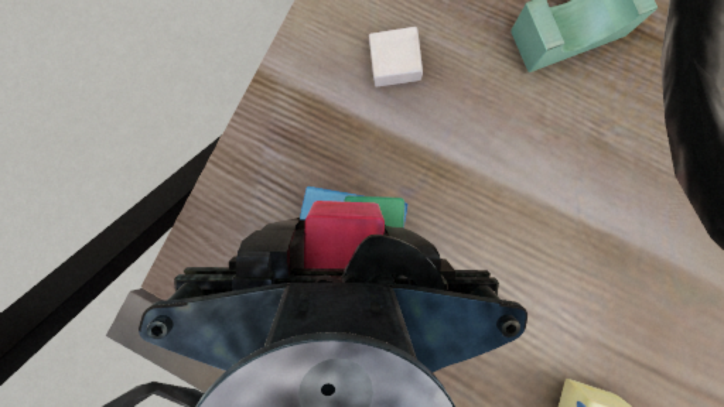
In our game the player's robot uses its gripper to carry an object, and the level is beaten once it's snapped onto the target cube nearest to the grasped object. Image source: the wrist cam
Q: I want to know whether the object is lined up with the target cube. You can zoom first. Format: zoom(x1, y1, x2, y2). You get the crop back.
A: zoom(230, 140, 400, 310)
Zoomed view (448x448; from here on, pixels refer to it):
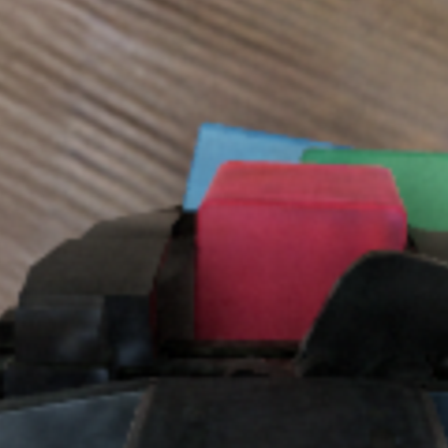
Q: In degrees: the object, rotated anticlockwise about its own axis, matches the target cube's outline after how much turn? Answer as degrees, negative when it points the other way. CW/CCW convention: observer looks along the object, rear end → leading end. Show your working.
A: Across its leading end, its midline runs from (213, 243) to (385, 252)
Matched to the target cube, that would run from (213, 245) to (385, 250)
So it's rolled about 2° clockwise
Final answer: 2
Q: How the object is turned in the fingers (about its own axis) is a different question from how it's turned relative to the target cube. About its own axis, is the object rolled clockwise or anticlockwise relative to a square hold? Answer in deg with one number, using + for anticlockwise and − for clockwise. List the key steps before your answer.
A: Across its leading end, its midline runs from (213, 243) to (385, 252)
Square in the fingers, that would run from (213, 246) to (385, 249)
So it's rolled about 2° clockwise
Final answer: -2
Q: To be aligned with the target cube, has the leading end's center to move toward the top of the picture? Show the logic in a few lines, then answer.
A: Leading end at (300, 247), target cube at (375, 230)
Gap along the axis ≈ 8.8 mm
Pushed straight on, it lands at (307, 247)
Its miss has a component of 17.2 px toward the bottom of the picture
Scale that way ≈ 5.54 px/mm
Offset = 17.2 / 5.54 = 3.1 mm
Final answer: Yes
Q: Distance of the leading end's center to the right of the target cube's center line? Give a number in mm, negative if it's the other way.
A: -12.4
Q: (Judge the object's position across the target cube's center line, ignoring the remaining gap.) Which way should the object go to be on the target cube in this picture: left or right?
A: right
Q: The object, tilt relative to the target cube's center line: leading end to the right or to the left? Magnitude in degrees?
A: Left, 8°
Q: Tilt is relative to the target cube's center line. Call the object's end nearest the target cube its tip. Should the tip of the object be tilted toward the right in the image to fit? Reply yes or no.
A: yes
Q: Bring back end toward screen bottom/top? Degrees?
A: Toward screen top, 15°
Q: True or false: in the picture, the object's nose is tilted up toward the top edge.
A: True
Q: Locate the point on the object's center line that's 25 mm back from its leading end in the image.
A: (299, 294)
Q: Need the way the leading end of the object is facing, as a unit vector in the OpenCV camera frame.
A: [-0.05, -0.19, 0.98]
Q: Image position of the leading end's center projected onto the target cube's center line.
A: (371, 229)
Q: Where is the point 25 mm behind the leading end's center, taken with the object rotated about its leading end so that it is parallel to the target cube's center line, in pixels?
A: (273, 249)
